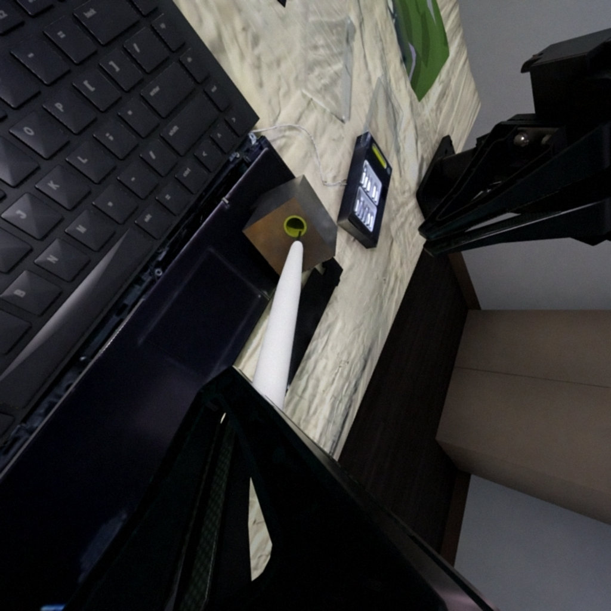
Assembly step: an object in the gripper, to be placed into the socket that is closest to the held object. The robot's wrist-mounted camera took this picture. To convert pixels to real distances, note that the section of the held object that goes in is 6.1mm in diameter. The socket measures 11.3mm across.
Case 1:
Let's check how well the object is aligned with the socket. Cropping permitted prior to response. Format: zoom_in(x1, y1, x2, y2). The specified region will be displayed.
zoom_in(250, 180, 350, 280)
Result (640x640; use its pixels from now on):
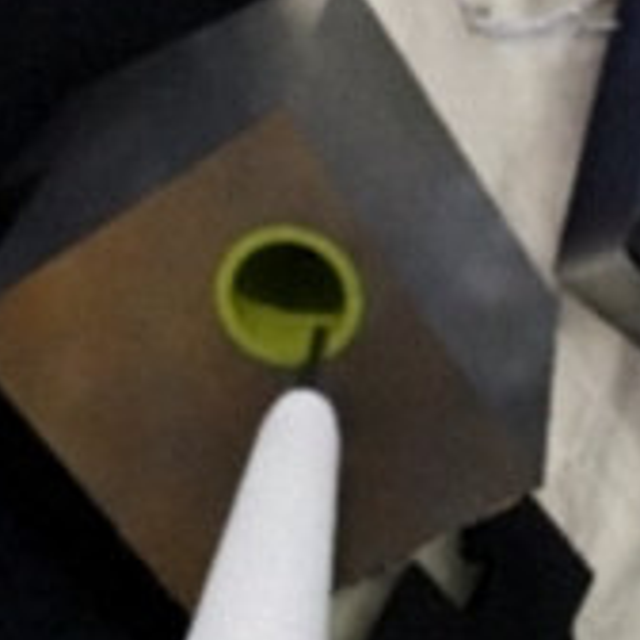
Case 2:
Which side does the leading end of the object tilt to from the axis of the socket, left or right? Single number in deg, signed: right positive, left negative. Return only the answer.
-2
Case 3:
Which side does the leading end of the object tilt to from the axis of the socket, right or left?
Left
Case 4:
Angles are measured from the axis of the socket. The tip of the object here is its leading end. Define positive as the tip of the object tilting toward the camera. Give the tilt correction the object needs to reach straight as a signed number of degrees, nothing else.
3
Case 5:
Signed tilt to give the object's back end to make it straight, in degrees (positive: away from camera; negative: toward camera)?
+3°
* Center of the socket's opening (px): (288,298)
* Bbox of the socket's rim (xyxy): [230, 241, 346, 352]
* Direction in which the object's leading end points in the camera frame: [0.07, -0.62, 0.78]
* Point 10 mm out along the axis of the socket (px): (271,346)
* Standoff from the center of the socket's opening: 0.3 cm
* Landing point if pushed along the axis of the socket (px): (326,312)
